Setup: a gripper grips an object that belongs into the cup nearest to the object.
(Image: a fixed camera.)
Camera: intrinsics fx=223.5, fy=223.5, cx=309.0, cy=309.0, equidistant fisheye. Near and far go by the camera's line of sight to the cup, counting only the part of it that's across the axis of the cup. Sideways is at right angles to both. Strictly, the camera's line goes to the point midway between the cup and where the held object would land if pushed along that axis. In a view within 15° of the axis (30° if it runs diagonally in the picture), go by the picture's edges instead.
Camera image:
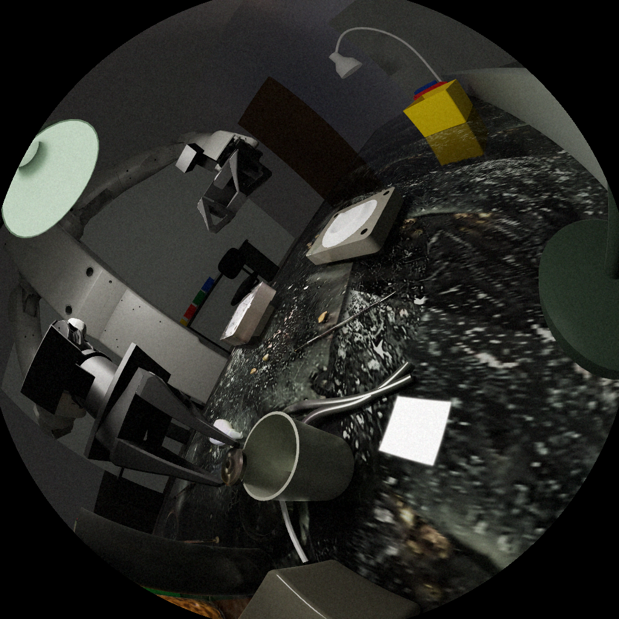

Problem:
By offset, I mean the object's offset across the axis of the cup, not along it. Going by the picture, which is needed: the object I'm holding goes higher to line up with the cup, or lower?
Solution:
higher
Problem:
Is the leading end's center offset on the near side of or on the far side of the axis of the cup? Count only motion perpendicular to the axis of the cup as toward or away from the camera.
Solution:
far side
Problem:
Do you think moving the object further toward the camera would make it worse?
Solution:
No
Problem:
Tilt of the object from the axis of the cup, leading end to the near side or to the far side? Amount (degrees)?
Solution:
near side, 1°
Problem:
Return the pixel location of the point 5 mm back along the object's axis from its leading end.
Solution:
(230, 465)
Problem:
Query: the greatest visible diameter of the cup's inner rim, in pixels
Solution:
85 px
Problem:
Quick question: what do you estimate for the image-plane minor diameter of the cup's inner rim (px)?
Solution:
52 px
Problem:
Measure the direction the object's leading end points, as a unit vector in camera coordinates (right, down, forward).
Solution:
[0.71, 0.55, 0.44]
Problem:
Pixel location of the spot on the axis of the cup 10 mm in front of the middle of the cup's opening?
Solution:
(251, 450)
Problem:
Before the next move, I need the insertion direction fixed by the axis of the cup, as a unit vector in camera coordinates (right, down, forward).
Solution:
[0.70, 0.56, 0.45]
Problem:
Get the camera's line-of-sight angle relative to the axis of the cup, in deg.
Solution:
56°
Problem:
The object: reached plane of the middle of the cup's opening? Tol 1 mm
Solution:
yes
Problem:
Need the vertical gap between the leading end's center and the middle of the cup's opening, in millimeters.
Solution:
0.5 mm
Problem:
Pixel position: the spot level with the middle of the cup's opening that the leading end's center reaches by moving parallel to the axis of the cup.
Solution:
(237, 467)
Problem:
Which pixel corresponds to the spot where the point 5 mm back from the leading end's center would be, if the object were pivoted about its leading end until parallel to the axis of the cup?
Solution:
(230, 465)
